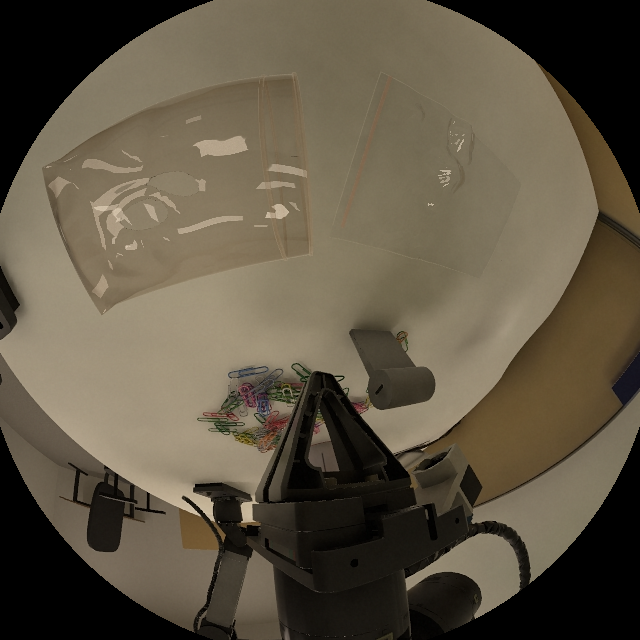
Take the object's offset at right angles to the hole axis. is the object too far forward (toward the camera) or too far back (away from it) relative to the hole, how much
too far back, 24.3 mm

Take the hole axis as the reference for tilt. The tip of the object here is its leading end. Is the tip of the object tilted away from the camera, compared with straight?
Yes

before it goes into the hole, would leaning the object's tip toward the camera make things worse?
no

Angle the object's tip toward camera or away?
toward

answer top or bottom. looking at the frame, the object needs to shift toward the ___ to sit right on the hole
bottom

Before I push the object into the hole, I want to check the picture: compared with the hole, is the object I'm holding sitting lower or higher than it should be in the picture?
higher
